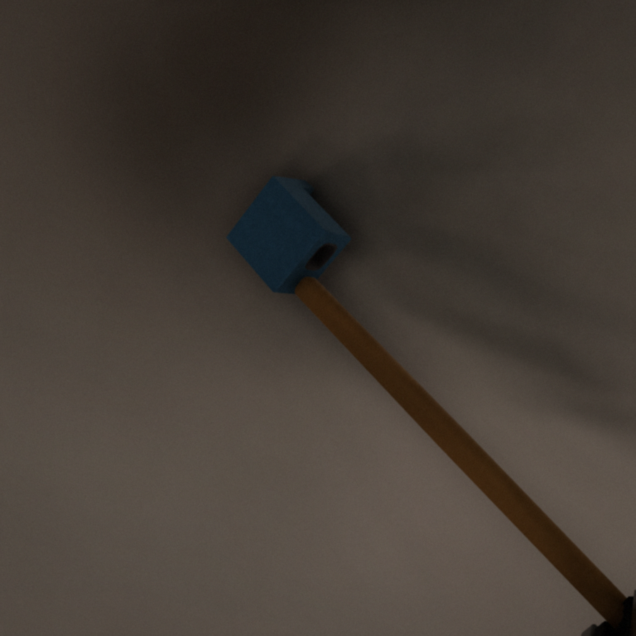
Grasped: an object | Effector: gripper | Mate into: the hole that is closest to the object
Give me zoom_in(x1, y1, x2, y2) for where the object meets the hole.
zoom_in(230, 240, 390, 400)
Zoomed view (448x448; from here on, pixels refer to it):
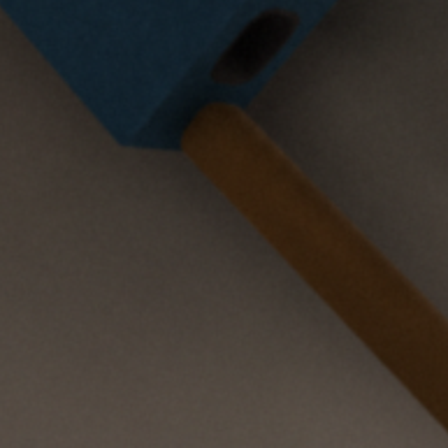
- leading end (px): [206, 124]
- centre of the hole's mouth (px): [255, 47]
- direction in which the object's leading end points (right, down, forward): [-0.62, -0.66, 0.43]
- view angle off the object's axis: 61 degrees
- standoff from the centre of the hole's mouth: 1.3 mm
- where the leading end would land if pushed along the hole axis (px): [198, 115]
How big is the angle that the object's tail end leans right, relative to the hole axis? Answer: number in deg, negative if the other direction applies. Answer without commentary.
2
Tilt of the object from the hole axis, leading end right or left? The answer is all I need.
left
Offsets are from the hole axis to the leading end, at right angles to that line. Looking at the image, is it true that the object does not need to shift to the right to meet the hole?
No
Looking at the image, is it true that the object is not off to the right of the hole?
Yes
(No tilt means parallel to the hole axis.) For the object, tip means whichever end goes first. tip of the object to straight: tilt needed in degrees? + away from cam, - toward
-5°
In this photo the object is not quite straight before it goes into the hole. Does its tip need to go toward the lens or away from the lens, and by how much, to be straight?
Toward the lens, 5°
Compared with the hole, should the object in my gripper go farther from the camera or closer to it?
It should go closer to the camera.
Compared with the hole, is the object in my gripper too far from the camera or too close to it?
It's too far from the camera.
